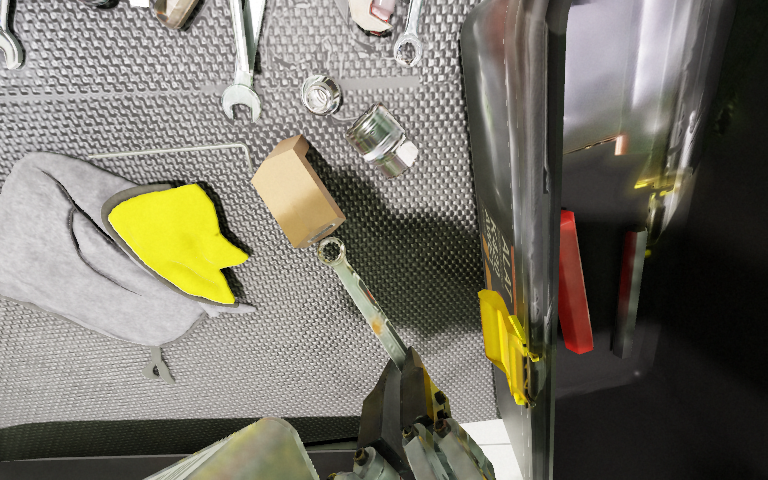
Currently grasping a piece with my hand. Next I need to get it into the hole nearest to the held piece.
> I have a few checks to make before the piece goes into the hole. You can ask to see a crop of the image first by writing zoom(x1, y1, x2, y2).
zoom(290, 200, 410, 320)
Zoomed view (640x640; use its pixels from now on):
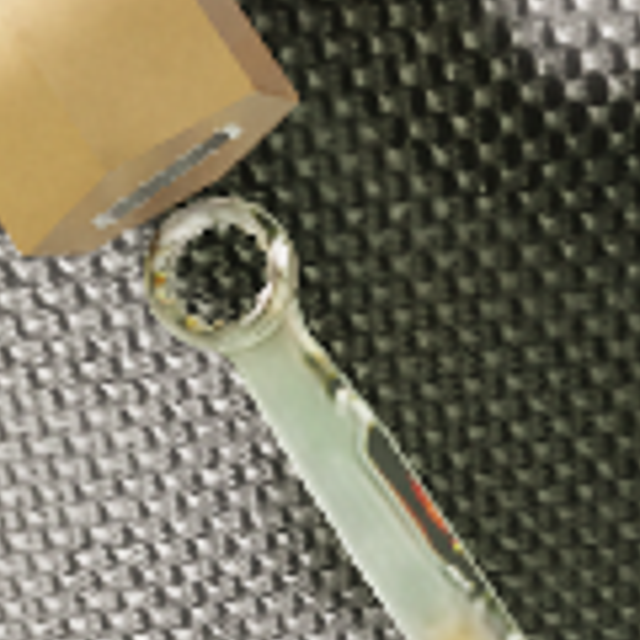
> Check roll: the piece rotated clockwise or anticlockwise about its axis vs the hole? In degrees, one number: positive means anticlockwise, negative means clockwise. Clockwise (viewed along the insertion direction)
-9
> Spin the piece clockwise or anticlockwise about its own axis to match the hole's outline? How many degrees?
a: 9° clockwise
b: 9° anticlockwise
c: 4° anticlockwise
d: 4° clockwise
b
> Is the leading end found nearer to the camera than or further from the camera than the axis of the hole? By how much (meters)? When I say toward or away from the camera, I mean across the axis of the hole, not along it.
Unclear from this view: probably between 0.0010 m nearer and 0.0110 m further. I'd look again from closer, or from another side.
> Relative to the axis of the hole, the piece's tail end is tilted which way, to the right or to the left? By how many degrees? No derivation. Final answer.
left, 1°
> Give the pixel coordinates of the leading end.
(181, 210)
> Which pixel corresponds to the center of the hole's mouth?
(167, 176)
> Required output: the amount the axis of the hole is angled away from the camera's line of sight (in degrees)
78°
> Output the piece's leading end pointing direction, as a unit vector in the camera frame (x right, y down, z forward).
[-0.54, -0.83, 0.12]
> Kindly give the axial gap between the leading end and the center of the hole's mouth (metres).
0.0034 m
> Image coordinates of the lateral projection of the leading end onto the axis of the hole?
(184, 203)
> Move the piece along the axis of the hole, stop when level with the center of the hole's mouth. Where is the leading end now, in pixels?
(163, 184)
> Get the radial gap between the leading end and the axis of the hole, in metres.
0.0024 m
